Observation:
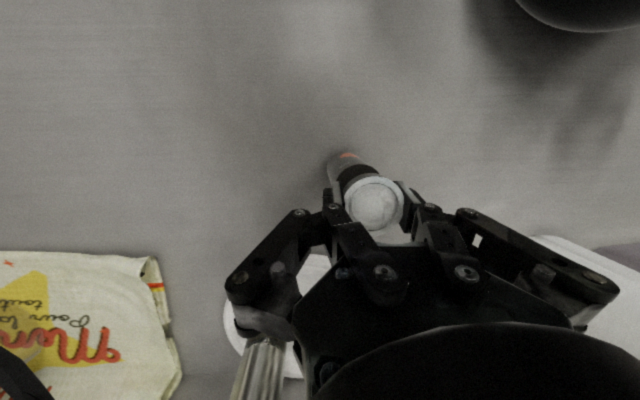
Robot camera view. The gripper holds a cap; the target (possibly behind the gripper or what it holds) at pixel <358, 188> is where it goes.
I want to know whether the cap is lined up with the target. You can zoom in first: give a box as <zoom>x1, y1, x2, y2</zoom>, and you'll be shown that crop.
<zoom>300, 150, 410, 260</zoom>
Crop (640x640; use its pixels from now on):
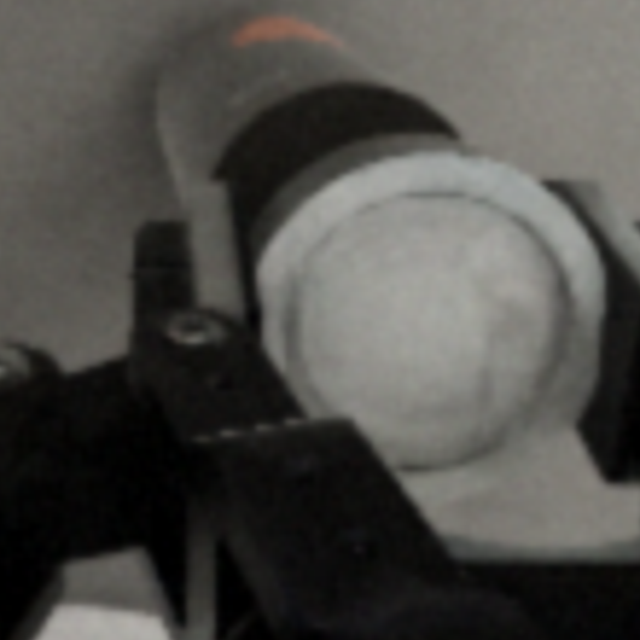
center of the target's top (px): (342, 225)
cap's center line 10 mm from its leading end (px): (419, 328)
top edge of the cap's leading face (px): (413, 133)
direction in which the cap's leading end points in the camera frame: [0.02, -0.27, 0.96]
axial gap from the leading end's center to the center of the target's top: 2.94 cm
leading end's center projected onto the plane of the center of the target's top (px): (350, 233)
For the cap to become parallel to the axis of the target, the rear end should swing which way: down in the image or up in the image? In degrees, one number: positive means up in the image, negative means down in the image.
-3
